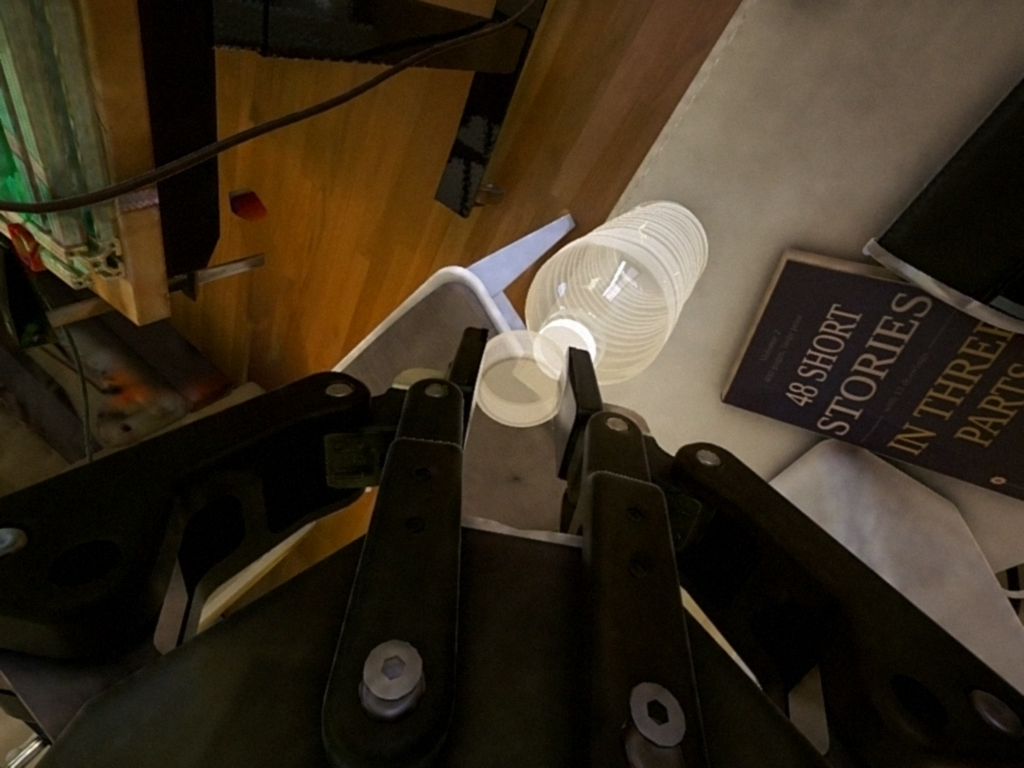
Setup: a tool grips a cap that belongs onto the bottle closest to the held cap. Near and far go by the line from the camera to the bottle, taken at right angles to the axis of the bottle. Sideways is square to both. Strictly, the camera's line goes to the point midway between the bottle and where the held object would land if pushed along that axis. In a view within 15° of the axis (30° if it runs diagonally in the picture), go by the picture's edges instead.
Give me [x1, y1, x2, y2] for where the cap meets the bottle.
[460, 250, 650, 440]
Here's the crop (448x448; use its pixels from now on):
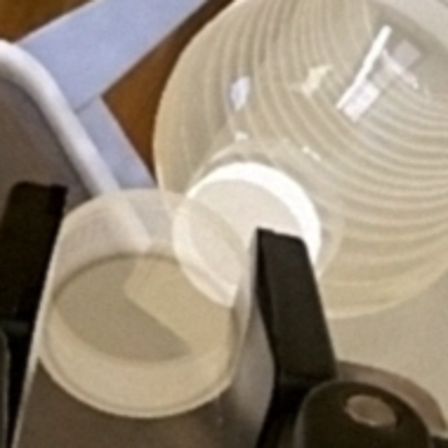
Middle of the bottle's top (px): (237, 246)
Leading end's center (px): (145, 284)
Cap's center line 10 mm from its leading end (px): (141, 330)
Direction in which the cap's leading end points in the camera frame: [0.07, -0.58, 0.81]
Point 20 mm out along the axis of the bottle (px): (185, 303)
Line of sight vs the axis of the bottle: 31.6°
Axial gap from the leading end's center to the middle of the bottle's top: 28.2 mm
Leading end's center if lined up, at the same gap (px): (160, 330)
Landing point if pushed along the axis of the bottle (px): (225, 204)
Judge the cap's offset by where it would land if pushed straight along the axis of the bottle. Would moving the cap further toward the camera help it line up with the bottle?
No
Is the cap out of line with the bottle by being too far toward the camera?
Yes
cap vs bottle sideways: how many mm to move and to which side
5.6 mm, right
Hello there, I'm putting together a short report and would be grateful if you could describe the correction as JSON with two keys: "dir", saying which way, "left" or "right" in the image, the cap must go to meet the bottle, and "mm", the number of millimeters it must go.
{"dir": "right", "mm": 5.6}
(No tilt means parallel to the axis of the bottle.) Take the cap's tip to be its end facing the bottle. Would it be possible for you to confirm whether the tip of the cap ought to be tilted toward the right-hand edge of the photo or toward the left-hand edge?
It ought to be tilted toward the right-hand edge.
